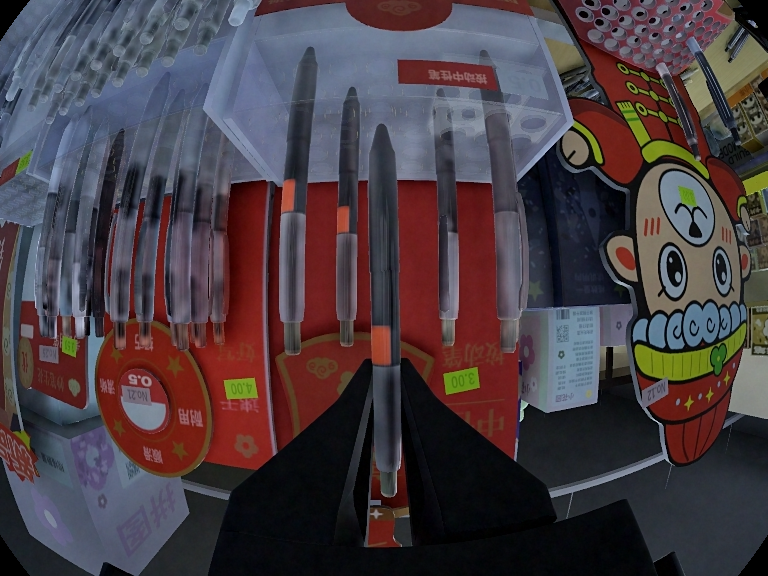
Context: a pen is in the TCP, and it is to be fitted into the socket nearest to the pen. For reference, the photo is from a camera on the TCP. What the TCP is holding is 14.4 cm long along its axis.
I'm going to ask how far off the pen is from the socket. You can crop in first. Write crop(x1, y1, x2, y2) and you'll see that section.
crop(300, 70, 430, 200)
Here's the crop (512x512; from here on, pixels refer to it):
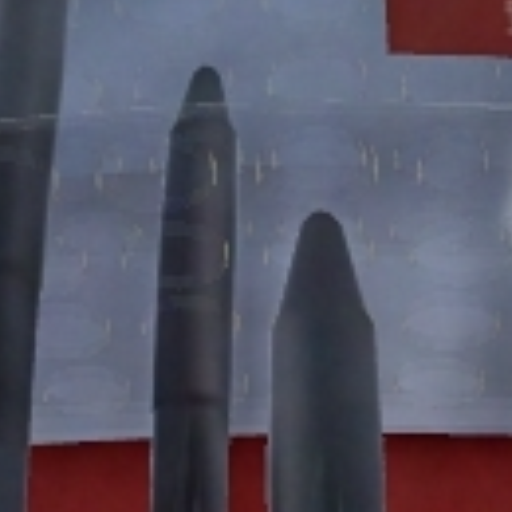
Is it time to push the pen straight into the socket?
Not yet. Swing the pen's rear end 3° to the near side, pivoting on its leading end. Move the pen 5.5 mm to the far side. Then push it straight in.
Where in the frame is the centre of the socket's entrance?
(316, 174)
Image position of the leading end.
(320, 216)
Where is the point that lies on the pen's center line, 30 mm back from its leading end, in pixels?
(326, 490)
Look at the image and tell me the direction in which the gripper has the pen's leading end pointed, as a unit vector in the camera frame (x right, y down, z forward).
[-0.02, -1.00, 0.05]
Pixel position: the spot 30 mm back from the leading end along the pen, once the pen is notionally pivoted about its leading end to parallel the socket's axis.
(323, 485)
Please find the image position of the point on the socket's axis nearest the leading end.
(317, 246)
